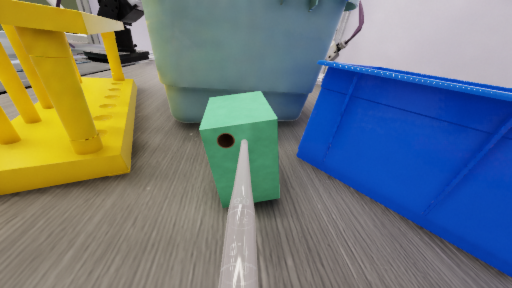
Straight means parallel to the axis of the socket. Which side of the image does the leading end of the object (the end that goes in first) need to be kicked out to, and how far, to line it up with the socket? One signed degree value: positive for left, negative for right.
5°
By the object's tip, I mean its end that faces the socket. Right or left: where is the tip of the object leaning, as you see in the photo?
right
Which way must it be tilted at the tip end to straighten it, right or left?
left
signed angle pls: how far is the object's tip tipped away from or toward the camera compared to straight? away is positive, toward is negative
+4°
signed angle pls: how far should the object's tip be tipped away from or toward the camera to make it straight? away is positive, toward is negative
-4°
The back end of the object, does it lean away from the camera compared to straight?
No
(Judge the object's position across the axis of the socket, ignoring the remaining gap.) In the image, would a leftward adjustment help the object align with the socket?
Yes
